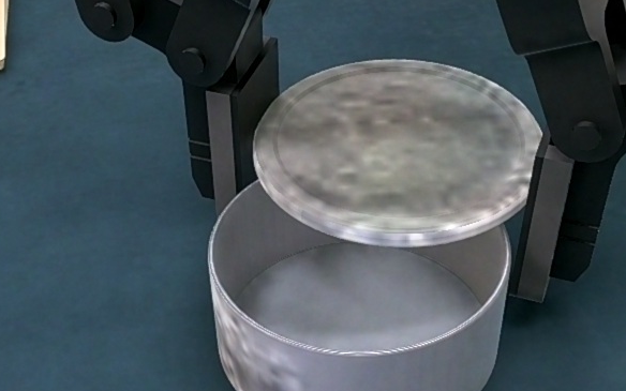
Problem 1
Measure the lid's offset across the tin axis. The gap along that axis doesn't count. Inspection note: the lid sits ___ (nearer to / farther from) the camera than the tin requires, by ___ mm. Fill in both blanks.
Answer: Farther from, 25.2 mm
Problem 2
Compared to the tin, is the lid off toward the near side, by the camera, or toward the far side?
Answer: Toward the far side, 25.2 mm.
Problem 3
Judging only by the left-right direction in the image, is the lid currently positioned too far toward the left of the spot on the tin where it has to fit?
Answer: No
